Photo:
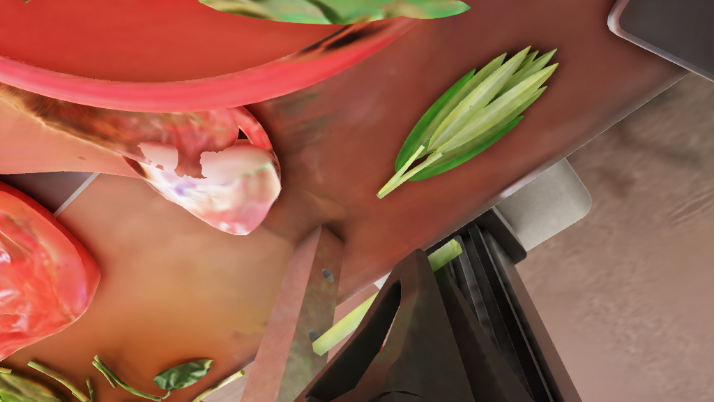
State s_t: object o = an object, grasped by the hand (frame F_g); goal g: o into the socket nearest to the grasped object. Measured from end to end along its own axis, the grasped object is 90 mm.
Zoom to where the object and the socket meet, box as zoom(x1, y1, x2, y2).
zoom(280, 282, 400, 402)
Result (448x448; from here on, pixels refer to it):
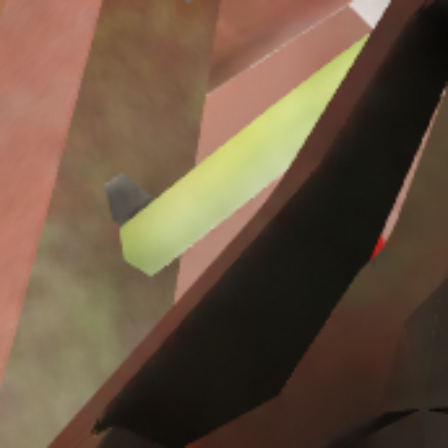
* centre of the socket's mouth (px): (132, 208)
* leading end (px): (145, 245)
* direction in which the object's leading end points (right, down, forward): [-0.58, 0.58, 0.57]

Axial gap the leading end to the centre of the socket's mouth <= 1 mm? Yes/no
no
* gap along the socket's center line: 9.6 mm
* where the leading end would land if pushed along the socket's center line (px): (92, 282)
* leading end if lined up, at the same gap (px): (182, 172)

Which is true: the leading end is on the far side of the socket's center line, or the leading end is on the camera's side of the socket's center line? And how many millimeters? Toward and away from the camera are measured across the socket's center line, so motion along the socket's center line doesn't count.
camera's side, 16.3 mm

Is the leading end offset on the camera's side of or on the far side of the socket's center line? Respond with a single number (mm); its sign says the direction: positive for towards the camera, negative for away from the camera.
16.3

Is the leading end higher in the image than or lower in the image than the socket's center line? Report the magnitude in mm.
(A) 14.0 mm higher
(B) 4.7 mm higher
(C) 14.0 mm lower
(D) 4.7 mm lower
D

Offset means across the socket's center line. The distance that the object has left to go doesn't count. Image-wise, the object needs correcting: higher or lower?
Higher

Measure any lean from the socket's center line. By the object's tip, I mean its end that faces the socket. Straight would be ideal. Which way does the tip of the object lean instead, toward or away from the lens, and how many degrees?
Away from the lens, 16°
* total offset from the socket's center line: 16.9 mm
